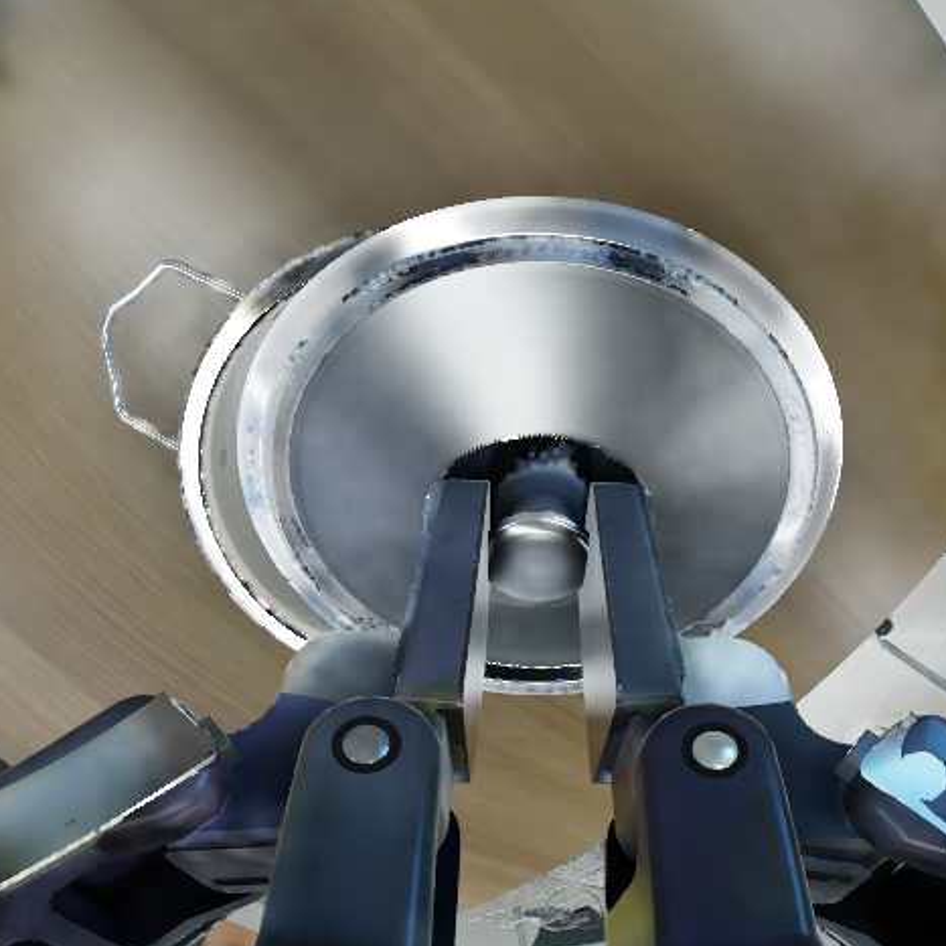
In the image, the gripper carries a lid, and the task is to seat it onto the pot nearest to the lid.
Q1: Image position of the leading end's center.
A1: (538, 513)
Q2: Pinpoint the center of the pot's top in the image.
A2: (433, 502)
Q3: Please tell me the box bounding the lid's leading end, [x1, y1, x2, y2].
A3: [246, 200, 833, 685]
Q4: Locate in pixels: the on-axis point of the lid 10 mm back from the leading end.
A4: (538, 557)
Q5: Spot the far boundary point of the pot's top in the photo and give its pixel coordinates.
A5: (475, 689)
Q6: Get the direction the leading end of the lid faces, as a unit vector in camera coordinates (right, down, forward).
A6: [0.01, -0.38, 0.93]
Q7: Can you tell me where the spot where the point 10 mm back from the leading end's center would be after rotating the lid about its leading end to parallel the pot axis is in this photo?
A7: (550, 547)
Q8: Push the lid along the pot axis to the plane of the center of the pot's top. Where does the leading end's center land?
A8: (524, 470)
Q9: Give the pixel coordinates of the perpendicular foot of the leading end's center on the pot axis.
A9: (434, 550)
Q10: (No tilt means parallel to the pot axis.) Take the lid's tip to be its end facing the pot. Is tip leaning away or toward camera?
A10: toward
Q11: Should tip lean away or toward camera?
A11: away
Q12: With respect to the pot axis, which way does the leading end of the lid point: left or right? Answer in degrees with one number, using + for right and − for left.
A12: 11
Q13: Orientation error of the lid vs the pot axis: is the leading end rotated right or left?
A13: right
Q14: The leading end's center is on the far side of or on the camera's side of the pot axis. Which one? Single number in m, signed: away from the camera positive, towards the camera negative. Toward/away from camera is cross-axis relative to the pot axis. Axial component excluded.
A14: -0.004
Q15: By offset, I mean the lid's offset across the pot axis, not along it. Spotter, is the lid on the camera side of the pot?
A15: Yes
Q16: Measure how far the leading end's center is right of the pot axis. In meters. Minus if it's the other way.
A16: 0.017
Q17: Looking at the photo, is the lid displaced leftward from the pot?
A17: No
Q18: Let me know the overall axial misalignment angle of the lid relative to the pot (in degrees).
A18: 14°
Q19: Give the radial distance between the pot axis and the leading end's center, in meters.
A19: 0.018 m
